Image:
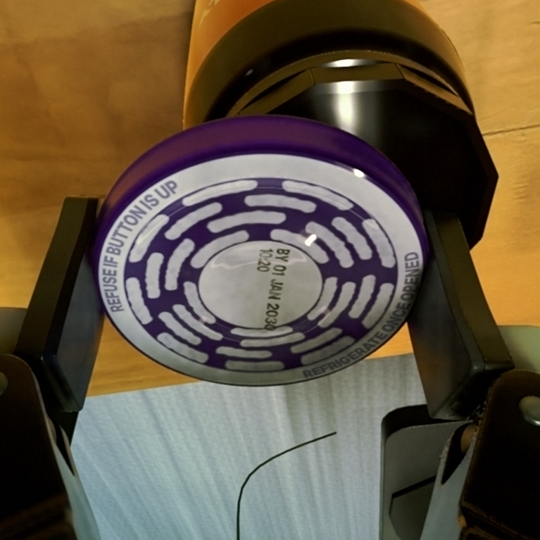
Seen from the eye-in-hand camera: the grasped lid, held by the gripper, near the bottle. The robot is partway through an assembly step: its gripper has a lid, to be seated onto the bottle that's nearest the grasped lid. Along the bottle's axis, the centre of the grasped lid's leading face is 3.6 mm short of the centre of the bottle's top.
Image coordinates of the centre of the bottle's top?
(348, 217)

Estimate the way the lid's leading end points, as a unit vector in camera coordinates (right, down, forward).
[-0.01, -0.66, 0.75]

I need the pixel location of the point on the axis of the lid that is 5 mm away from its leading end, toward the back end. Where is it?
(259, 275)

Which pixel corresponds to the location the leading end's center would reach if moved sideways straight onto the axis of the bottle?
(351, 228)

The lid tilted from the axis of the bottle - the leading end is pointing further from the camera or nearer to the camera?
nearer

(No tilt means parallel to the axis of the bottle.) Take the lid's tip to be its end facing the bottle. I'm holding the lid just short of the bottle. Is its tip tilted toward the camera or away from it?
Toward the camera.

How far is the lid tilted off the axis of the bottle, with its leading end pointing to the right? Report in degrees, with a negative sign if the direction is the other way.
1

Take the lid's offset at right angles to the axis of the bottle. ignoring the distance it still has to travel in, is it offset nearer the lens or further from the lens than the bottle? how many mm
further from the lens, 3.6 mm

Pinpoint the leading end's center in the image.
(259, 258)

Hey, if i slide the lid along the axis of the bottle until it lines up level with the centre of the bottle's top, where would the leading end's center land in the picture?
(258, 247)

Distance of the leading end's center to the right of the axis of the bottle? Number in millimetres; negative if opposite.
-19.5

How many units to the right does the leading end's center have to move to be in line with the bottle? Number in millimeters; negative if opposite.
19.5

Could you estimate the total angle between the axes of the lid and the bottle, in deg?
3
